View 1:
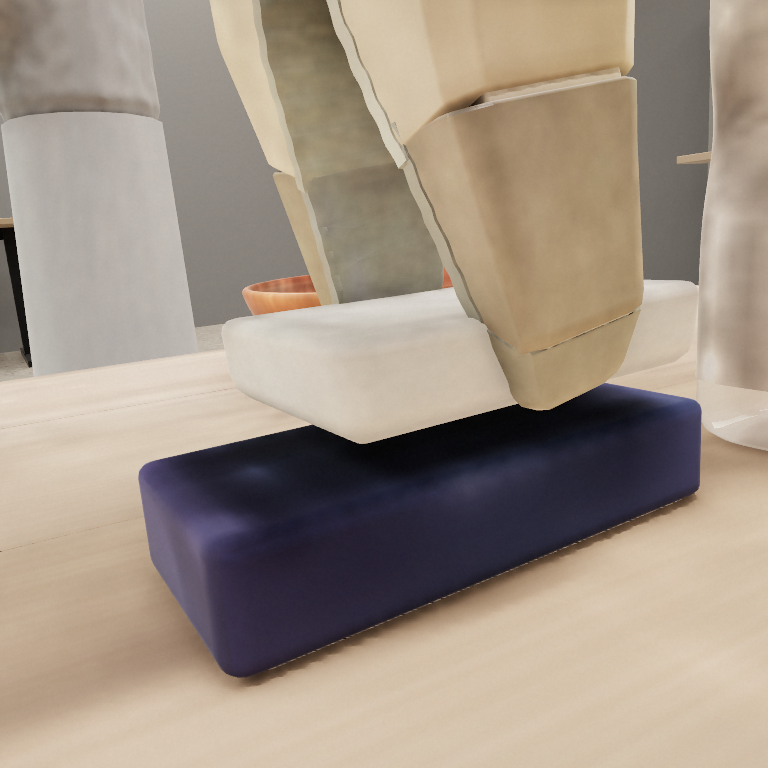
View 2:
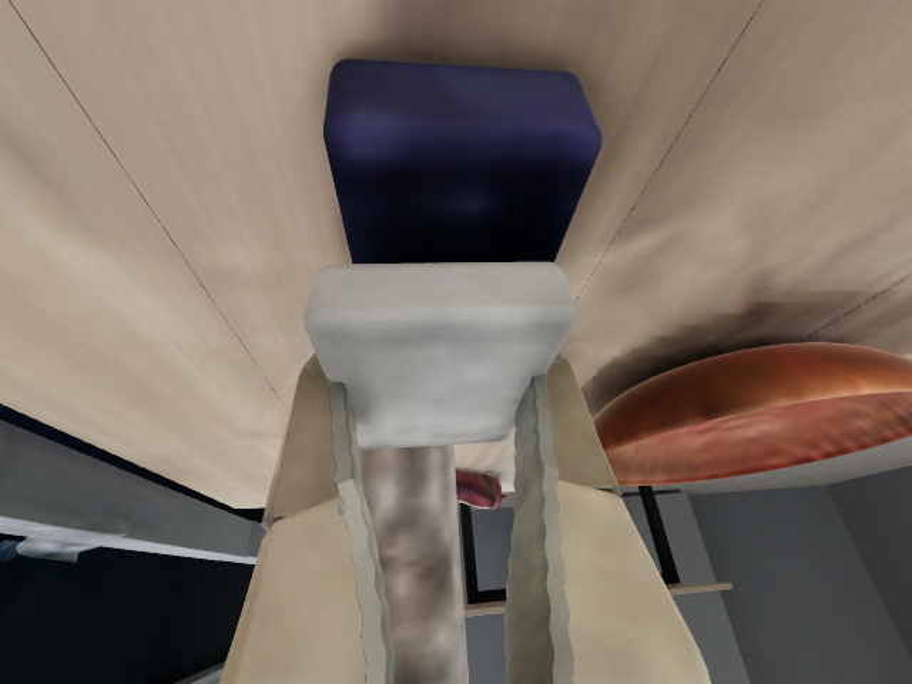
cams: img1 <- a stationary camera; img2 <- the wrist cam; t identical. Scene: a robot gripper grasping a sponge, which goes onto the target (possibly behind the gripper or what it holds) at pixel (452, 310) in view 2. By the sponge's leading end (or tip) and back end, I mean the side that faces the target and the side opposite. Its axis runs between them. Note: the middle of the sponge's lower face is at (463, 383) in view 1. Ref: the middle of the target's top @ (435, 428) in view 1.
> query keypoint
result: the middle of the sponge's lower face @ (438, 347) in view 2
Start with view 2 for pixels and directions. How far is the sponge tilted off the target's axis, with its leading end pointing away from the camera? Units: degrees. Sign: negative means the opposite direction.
1
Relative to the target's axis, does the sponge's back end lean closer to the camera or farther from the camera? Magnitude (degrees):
1° closer
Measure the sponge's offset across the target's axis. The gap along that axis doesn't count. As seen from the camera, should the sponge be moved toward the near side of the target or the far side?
near
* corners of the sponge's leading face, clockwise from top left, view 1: (244, 400), (521, 343), (683, 365), (360, 451)
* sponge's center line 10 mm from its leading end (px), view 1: (460, 342)
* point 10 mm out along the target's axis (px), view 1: (432, 389)
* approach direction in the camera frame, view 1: [0.07, 0.97, 0.21]
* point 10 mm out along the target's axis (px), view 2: (454, 336)
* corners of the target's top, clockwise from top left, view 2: (321, 126), (611, 129), (505, 385), (381, 391)
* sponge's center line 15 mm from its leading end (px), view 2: (440, 388)
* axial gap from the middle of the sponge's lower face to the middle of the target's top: 11 mm
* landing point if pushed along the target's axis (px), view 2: (436, 319)
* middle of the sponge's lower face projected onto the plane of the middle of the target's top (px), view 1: (465, 428)
